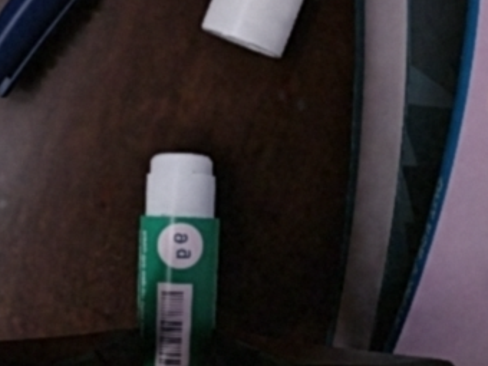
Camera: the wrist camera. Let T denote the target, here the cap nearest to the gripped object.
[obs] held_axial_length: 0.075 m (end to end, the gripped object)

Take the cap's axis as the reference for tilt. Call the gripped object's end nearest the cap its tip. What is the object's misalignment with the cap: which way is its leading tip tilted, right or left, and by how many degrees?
Left, 19.0 degrees

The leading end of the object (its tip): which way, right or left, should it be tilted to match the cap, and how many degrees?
Right, 19.0°

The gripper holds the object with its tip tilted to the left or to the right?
The tip is tilted to the left.

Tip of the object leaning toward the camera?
No

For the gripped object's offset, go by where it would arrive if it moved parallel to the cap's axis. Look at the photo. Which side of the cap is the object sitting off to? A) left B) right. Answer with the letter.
A

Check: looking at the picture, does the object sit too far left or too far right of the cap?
Too far left

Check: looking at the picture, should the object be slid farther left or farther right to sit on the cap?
Farther right
